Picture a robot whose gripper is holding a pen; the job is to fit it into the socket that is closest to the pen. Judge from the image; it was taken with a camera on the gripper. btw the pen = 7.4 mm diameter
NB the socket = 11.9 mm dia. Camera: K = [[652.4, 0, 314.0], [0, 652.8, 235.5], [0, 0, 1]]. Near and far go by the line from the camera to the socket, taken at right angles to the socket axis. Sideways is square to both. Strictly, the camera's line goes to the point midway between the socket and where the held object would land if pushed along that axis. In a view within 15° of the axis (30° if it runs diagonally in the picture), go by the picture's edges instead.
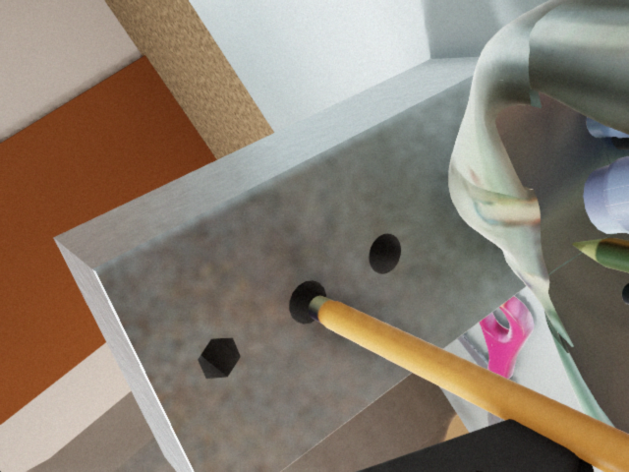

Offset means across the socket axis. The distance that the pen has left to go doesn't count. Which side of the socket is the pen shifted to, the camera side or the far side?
The far side, 2.3 mm.

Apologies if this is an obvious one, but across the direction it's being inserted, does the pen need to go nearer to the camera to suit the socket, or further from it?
nearer

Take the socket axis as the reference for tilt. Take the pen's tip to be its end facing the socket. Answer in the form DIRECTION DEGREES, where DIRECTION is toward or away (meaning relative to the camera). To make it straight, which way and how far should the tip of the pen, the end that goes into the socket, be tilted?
away 3

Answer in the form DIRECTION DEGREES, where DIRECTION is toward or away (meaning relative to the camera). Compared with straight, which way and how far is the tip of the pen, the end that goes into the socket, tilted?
toward 3

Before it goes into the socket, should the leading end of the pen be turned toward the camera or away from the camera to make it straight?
away
